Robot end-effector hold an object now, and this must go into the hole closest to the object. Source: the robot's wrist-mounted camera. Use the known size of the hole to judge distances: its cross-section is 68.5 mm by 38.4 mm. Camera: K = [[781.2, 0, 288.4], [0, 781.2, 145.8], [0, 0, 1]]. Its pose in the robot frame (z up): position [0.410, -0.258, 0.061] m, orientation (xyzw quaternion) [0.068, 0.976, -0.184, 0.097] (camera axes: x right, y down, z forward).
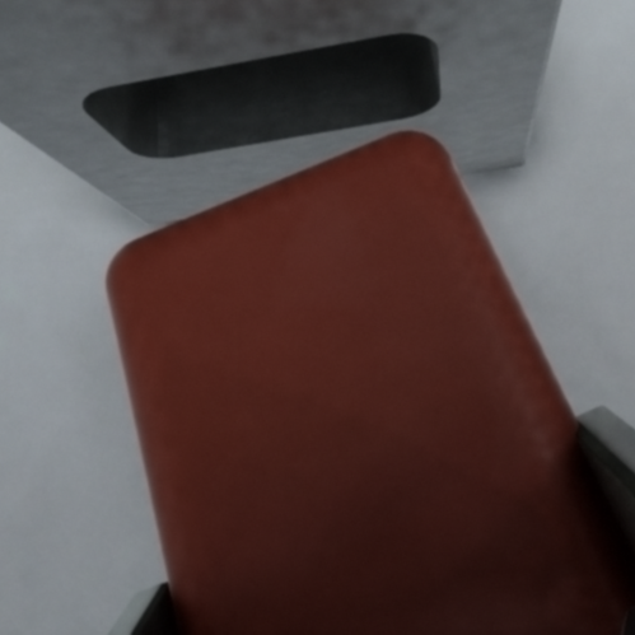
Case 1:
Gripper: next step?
Swing the object's rear end 13 degrees left and 7 degrees farther from the camera, pivoting on its leading end. Then push it straight in.
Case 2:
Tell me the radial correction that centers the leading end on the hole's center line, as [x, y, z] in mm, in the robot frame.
[-0.1, 0.0, -0.1]
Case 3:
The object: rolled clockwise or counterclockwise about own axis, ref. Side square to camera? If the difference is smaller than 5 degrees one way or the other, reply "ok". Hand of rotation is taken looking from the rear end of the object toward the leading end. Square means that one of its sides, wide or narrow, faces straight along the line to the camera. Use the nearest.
counterclockwise
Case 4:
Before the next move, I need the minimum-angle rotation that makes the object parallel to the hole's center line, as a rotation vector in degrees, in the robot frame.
[-4, 0, -14]
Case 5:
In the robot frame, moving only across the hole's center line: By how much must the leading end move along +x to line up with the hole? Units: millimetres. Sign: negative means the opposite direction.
0
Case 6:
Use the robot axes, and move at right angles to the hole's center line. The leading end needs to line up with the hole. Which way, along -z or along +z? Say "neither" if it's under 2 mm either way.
neither
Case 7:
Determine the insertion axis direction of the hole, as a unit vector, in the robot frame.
[0.00, -1.00, 0.00]
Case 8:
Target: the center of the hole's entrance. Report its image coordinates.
(268, 104)
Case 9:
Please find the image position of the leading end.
(277, 208)
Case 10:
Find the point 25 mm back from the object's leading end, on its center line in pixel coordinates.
(320, 331)
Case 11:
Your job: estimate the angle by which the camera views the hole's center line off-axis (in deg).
65
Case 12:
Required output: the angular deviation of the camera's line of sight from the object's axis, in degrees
66
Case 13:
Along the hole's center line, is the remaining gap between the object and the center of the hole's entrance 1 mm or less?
no
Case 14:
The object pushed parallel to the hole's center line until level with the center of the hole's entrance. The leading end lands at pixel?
(267, 104)
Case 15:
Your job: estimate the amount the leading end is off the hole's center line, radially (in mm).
0
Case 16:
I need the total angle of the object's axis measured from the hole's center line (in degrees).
14
